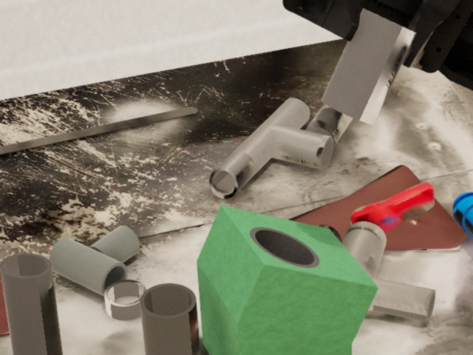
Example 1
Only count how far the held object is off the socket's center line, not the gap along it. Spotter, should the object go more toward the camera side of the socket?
Yes
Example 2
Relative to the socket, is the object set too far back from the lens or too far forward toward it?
Too far back from the lens, 11.1 mm.
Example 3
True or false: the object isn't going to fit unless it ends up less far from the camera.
True
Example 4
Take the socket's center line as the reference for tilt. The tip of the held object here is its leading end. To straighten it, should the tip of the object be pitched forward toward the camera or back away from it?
The tip should be pitched back away from the camera.
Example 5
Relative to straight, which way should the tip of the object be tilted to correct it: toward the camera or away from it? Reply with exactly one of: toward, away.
away
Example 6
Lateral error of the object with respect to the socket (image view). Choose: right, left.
Right
